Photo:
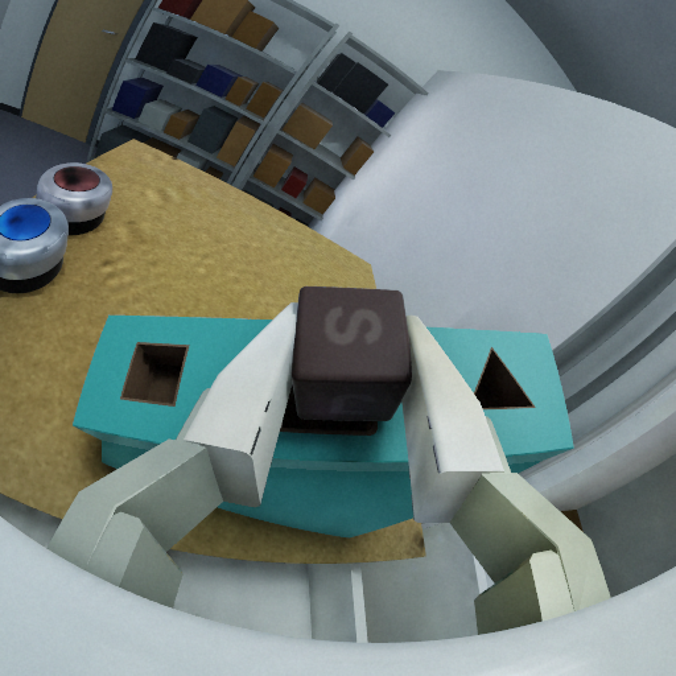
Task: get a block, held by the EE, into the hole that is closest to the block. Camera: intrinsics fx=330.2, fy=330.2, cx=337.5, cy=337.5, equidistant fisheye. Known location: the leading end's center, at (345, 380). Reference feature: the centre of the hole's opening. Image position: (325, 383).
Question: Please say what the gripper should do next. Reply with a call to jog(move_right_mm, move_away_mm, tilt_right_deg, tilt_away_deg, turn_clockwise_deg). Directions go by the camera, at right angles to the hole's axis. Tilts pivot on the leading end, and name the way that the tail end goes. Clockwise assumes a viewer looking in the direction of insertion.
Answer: jog(-6.8, -1.4, -1, -3, 1)

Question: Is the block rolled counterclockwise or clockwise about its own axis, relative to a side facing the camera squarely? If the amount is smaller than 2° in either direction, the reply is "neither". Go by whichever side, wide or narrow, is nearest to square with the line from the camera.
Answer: Counterclockwise

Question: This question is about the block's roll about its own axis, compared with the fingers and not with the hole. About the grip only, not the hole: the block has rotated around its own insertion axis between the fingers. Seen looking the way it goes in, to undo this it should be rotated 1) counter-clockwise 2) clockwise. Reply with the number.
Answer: 2

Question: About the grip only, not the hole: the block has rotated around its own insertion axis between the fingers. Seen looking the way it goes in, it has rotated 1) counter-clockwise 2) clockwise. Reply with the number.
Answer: 1

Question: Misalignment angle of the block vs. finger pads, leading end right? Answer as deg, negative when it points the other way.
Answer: 0
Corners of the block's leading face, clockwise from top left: (303, 341), (386, 344), (391, 422), (297, 420)
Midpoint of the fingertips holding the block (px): (352, 331)
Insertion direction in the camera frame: [-0.04, 0.51, 0.86]
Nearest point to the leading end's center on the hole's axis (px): (325, 382)
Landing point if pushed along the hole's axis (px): (344, 381)
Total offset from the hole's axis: 7.0 mm
